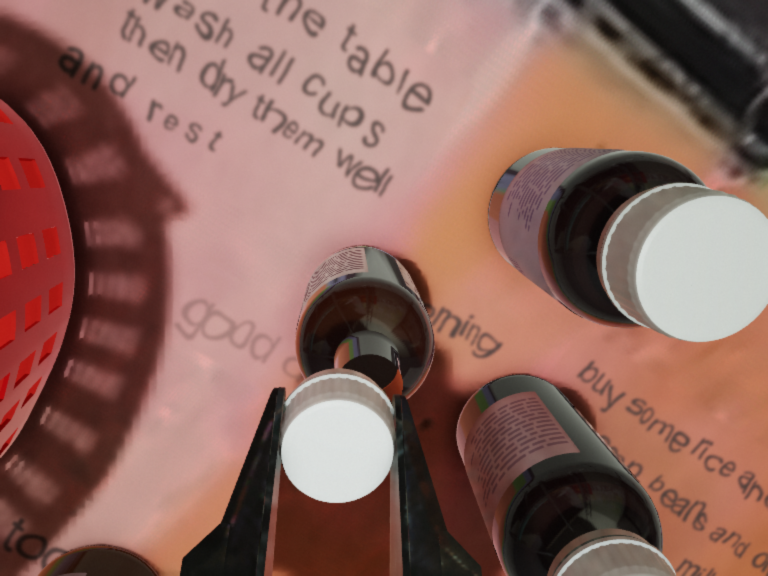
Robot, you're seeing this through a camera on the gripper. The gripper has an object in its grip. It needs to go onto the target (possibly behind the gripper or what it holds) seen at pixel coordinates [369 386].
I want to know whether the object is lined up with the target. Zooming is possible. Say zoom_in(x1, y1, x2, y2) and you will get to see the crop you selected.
zoom_in(230, 300, 440, 510)
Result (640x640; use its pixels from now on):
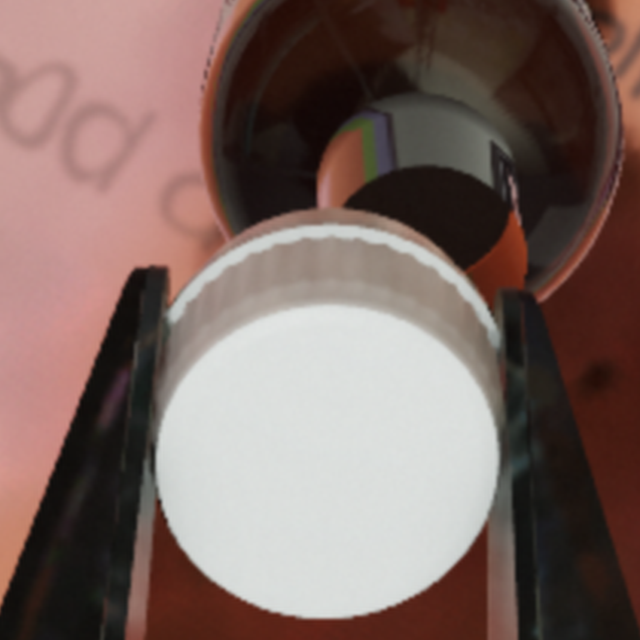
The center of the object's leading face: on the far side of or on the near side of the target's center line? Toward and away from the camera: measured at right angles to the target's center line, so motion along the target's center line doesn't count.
far side
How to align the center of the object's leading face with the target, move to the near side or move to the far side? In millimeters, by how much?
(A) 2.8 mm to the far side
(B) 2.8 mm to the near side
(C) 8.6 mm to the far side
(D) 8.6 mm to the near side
B
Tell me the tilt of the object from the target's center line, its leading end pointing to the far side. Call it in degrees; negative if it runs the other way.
-1
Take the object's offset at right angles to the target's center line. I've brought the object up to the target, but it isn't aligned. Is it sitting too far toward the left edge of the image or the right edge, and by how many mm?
The left edge, 6.7 mm
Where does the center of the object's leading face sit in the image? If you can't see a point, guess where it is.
(328, 357)
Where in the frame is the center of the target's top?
(424, 263)
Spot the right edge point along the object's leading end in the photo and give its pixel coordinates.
(490, 349)
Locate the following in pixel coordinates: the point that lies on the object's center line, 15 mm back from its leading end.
(328, 464)
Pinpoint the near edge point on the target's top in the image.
(421, 164)
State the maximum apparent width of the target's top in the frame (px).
205 px
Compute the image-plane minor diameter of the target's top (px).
190 px
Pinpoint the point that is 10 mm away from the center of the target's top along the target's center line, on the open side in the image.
(430, 318)
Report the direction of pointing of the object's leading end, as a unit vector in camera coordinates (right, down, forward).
[-0.06, -0.23, 0.97]
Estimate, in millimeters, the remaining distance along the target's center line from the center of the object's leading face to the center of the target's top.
9.0 mm
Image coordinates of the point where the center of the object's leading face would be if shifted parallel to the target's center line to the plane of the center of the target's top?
(330, 305)
